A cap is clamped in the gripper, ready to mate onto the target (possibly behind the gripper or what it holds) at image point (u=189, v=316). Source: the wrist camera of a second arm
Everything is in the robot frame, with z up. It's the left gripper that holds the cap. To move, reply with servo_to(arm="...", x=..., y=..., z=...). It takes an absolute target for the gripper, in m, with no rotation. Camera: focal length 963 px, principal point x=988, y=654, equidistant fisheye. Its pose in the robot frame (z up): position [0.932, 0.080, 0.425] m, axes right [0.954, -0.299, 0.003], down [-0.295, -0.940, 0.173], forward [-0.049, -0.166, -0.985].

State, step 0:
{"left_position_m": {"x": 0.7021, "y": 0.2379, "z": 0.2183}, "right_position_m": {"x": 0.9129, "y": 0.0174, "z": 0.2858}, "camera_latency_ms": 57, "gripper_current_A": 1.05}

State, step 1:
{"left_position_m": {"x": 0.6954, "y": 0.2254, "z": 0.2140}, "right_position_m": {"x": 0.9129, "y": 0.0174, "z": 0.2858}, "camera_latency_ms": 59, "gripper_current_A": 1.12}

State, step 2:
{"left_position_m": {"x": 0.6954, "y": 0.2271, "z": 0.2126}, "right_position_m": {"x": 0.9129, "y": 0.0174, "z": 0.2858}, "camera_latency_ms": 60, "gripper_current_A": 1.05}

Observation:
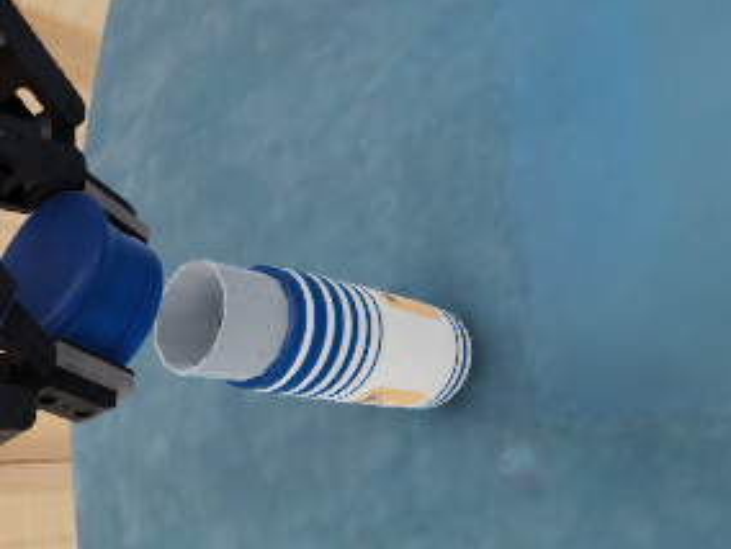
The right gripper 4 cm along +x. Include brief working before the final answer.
Now at {"x": 0.9129, "y": 0.0174, "z": 0.2858}
Move by {"x": 0.0400, "y": 0.0000, "z": 0.0000}
x: 0.9129 + 0.0400 = 0.9529
y: 0.0174 + 0.0000 = 0.0174
z: 0.2858 + 0.0000 = 0.2858
So: servo_to(arm="right", x=0.9529, y=0.0174, z=0.2858)

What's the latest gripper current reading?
1.05 A
